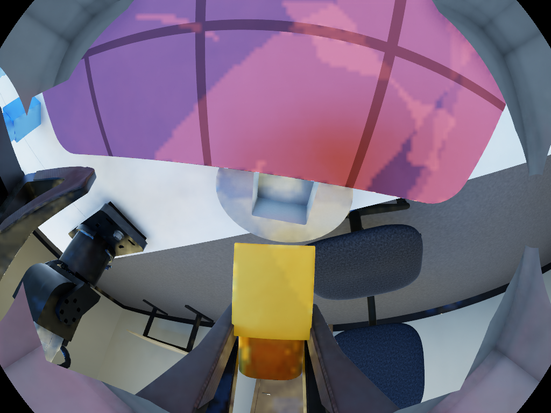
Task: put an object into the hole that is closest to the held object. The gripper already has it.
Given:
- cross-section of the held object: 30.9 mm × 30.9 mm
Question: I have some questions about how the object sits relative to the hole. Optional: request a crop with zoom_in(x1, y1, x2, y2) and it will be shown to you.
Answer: zoom_in(140, 110, 440, 410)
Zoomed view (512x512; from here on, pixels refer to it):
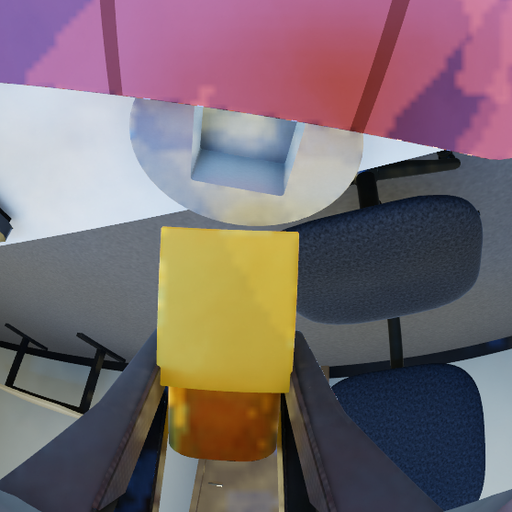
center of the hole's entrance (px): (243, 153)
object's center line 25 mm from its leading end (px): (228, 326)
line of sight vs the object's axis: 88.6°
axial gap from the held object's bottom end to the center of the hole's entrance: 28 mm
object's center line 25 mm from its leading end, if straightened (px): (216, 320)
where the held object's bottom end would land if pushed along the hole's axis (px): (244, 159)
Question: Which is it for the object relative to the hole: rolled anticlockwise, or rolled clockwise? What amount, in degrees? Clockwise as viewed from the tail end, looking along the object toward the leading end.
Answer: 5.7° anticlockwise
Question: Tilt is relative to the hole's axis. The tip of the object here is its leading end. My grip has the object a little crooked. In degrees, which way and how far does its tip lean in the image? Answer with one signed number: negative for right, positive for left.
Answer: 7.7°
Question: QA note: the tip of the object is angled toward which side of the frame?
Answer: Left
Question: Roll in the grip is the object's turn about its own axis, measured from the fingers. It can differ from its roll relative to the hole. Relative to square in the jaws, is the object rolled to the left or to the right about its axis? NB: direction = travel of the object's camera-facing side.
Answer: left
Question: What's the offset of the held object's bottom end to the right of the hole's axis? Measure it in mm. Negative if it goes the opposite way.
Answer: +1
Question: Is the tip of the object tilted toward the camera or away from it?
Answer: toward
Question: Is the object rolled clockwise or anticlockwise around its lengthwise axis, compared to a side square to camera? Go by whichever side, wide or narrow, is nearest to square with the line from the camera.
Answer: anticlockwise
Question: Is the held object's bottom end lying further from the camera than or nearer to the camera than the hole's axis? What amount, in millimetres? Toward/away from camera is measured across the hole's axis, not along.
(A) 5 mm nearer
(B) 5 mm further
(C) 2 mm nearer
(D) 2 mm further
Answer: D
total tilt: 35.0°
